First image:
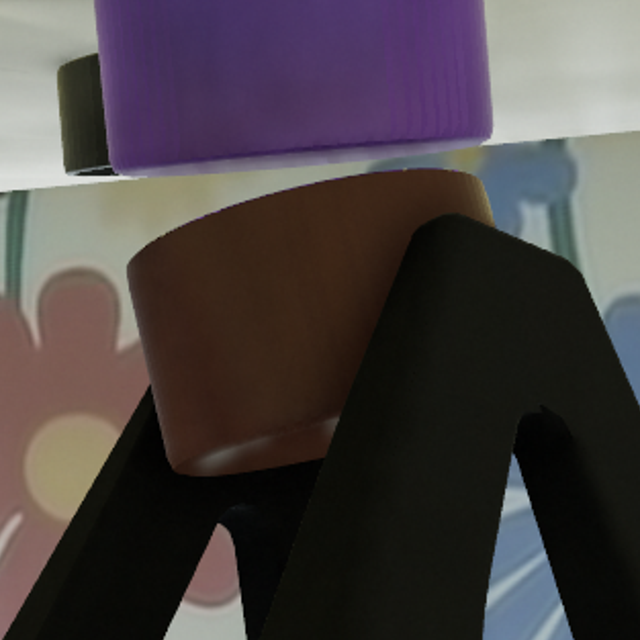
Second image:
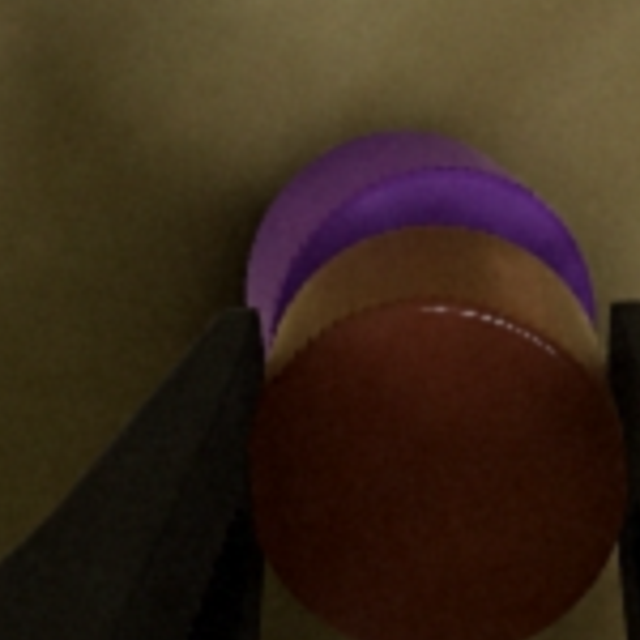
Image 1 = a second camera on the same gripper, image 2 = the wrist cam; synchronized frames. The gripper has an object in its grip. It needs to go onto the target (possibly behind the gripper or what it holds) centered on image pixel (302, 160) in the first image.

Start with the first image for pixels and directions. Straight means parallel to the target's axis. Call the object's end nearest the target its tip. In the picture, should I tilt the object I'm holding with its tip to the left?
No
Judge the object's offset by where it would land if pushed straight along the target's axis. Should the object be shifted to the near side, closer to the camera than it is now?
No
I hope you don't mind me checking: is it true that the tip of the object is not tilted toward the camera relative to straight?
Yes
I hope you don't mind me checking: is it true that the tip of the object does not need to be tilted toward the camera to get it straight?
No
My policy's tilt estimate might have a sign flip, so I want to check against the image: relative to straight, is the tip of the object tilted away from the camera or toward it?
The tip is tilted away from the camera.
